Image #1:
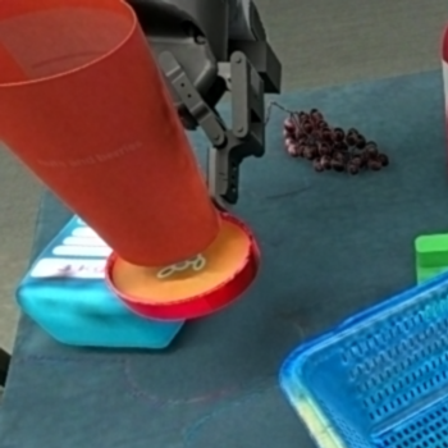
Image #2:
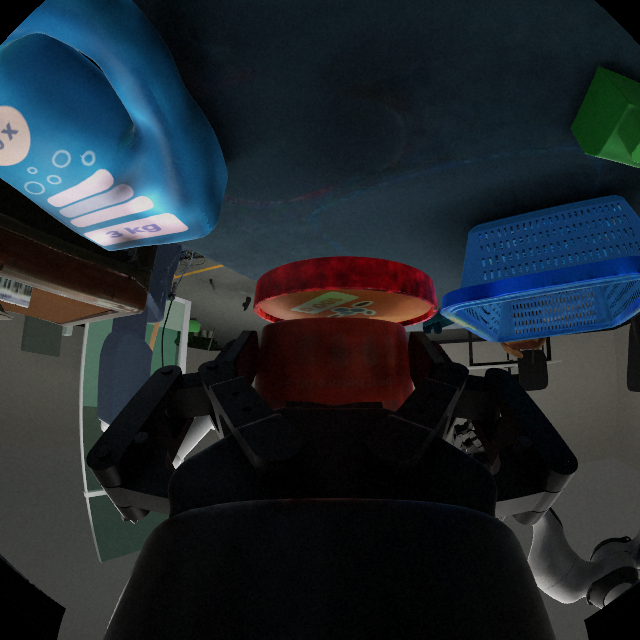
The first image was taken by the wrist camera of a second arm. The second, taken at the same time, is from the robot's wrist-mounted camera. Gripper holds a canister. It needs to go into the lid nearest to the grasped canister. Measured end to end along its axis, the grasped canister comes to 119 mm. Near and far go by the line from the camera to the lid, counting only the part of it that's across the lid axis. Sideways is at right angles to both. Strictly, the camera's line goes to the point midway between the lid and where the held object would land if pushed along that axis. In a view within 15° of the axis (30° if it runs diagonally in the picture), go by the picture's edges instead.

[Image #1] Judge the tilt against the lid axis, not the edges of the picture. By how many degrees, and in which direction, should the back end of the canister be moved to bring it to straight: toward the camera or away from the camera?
2°, away from the camera
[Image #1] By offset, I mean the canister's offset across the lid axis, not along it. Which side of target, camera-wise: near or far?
Far.
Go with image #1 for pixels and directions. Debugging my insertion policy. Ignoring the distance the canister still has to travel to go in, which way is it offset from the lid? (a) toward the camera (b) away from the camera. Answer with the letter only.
b
